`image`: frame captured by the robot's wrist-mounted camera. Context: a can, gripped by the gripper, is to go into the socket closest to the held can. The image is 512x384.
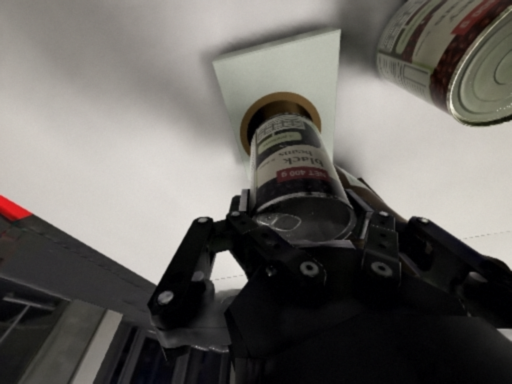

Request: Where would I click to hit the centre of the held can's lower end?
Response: [284, 144]

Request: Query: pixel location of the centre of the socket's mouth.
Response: [280, 135]

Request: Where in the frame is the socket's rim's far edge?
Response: [284, 162]

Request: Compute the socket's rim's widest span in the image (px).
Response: 68

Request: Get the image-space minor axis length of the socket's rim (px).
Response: 61

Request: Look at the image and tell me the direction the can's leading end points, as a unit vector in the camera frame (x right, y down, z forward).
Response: [-0.01, -0.73, 0.68]

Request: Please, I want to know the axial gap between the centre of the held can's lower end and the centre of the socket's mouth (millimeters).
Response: 16.4

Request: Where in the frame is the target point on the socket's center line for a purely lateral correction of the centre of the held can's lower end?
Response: [281, 142]

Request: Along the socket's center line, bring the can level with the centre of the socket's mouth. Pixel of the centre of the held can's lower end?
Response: [283, 137]

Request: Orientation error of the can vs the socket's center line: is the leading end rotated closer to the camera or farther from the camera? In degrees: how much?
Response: 5 degrees closer

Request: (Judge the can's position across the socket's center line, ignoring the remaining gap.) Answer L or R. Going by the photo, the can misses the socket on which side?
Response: R

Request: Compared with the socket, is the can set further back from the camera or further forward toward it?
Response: Further back

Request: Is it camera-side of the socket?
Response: No.
